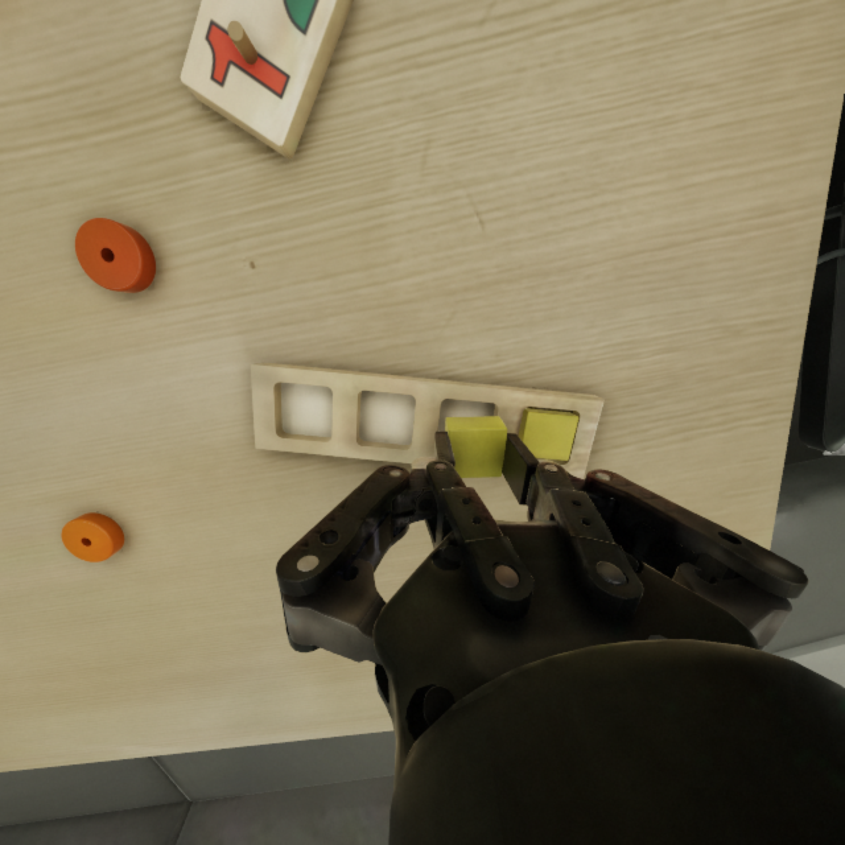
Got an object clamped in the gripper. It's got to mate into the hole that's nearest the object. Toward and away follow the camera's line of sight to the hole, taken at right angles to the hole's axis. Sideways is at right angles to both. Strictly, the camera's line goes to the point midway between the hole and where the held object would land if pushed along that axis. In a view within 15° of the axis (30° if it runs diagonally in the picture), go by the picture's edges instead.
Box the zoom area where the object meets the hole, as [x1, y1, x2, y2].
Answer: [380, 350, 520, 490]
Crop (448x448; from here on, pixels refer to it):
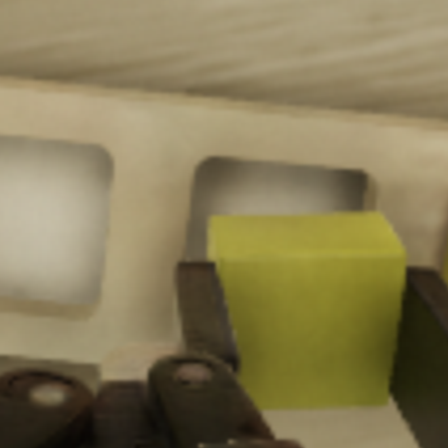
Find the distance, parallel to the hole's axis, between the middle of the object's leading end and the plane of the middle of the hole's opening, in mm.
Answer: Unclear from this far: roughly 3 to 23 mm. A closer look would help.
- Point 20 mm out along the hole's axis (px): [289, 287]
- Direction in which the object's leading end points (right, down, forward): [-0.03, -0.42, 0.91]
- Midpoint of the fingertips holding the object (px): [297, 312]
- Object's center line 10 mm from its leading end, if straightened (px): [298, 307]
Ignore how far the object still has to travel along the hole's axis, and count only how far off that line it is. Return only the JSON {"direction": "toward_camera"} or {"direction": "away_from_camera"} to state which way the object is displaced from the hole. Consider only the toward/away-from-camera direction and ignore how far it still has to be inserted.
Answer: {"direction": "away_from_camera"}
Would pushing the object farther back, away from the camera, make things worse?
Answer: Yes
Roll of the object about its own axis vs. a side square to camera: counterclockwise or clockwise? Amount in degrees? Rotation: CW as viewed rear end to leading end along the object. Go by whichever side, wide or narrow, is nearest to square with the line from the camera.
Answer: 21.3 degrees clockwise
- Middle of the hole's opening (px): [275, 253]
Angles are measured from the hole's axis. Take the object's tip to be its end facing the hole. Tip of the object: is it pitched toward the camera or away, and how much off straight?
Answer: Toward, 9.1°
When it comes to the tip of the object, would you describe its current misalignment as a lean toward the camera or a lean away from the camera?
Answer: Toward
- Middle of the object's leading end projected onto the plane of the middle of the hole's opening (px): [280, 265]
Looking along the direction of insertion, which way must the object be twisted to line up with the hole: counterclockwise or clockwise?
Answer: clockwise
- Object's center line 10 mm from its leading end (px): [300, 315]
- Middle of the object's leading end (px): [290, 288]
